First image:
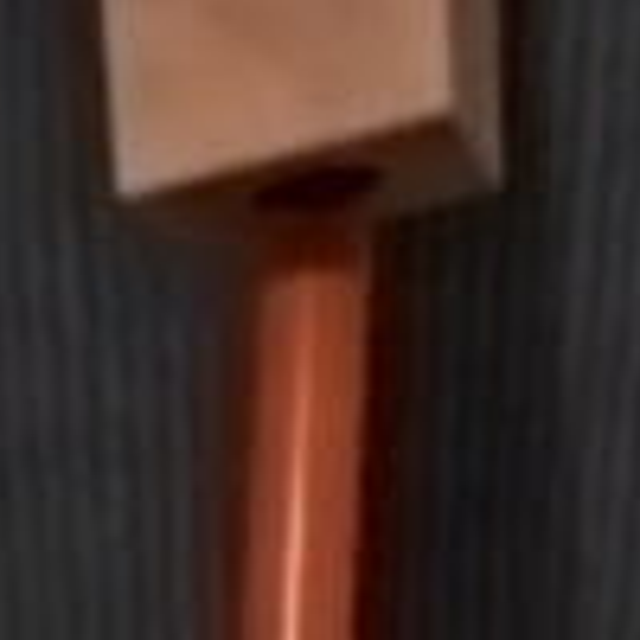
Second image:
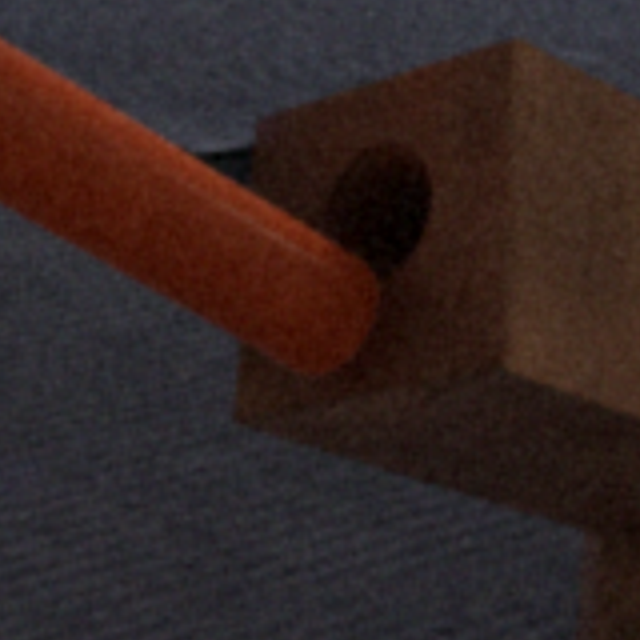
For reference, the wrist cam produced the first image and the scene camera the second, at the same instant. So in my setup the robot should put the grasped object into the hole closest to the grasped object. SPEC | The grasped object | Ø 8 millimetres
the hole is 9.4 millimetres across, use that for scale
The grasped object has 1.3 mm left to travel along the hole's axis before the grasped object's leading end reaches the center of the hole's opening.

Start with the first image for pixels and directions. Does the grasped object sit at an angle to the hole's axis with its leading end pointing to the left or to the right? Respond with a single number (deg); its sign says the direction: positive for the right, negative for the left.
6
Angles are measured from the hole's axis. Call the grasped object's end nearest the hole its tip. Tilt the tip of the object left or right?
Left
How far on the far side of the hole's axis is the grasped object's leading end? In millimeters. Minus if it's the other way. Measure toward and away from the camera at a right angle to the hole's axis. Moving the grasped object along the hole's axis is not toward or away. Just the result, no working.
7
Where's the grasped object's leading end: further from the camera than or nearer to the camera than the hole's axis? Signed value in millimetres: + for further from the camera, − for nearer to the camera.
7
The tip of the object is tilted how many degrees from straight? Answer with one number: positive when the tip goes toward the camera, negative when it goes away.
-10°
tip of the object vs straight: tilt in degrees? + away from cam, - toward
+10°
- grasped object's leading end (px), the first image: [316, 237]
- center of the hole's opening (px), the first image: [317, 189]
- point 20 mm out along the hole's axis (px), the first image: [332, 489]
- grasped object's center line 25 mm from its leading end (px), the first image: [299, 582]
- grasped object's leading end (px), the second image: [334, 318]
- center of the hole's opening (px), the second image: [375, 212]
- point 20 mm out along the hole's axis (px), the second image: [141, 115]
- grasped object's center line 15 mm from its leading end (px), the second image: [154, 212]
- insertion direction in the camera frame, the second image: [0.69, 0.32, 0.65]
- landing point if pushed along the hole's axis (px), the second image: [348, 324]
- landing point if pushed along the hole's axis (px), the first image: [315, 218]
